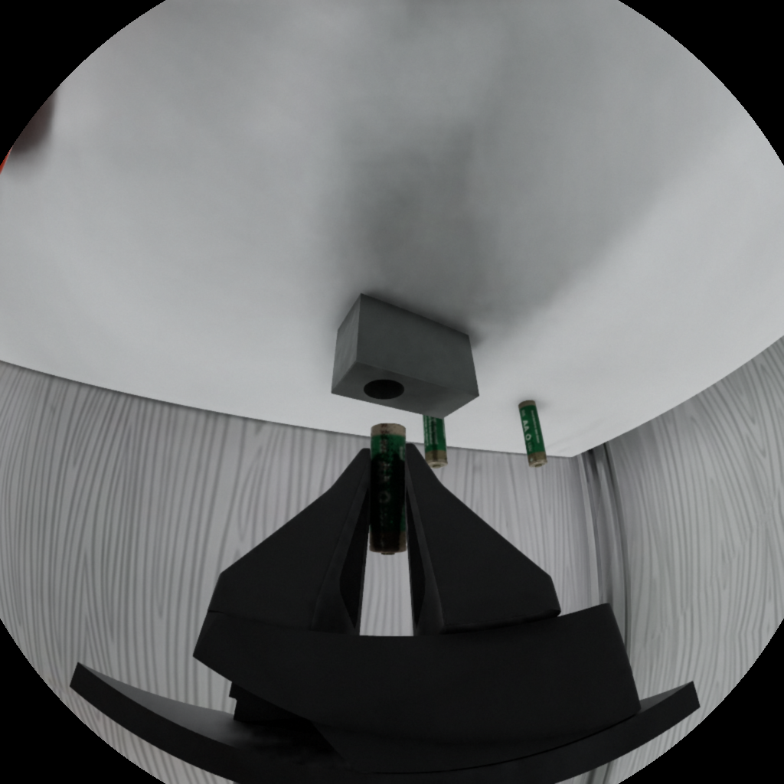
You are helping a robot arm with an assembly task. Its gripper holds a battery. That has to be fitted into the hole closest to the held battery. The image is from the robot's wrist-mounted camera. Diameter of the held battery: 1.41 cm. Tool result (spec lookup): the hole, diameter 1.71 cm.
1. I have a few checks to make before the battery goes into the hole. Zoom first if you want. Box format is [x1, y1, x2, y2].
[260, 370, 480, 590]
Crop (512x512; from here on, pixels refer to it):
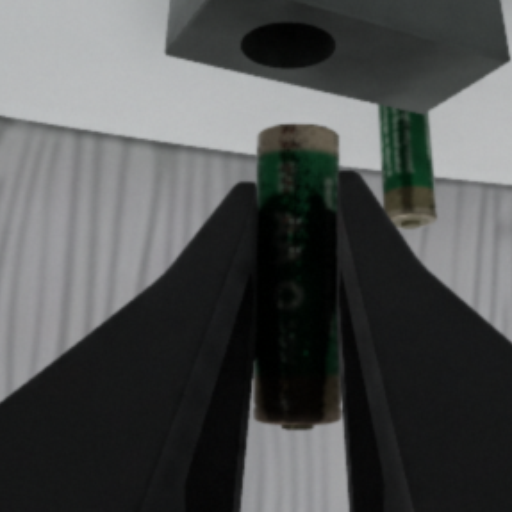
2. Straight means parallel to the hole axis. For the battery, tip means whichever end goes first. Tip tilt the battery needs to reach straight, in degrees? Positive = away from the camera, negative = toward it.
+6°
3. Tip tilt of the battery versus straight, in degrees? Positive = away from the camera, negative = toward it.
-6°
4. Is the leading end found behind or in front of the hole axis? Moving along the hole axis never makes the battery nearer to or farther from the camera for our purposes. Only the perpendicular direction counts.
behind
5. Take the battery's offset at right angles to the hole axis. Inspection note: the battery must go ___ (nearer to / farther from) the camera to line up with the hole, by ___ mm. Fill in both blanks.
Nearer to, 2 mm
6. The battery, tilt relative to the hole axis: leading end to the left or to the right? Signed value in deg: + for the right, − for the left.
1
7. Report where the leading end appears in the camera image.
[298, 132]
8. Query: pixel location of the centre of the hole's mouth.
[288, 46]
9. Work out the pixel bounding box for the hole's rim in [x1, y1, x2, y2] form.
[240, 22, 335, 68]
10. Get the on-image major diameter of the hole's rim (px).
95 px
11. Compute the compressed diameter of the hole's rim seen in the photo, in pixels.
46 px
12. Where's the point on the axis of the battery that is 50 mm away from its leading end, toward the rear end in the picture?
[297, 426]
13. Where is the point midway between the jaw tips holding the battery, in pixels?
[297, 206]
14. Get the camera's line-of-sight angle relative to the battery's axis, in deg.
73 deg
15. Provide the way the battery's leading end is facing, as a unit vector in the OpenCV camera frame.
[0.00, -0.92, 0.39]
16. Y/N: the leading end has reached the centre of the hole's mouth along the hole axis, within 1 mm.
no
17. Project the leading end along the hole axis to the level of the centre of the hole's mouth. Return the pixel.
[297, 52]
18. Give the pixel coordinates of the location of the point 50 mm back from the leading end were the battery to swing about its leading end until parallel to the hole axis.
[300, 429]
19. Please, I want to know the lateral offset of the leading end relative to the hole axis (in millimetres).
3 mm
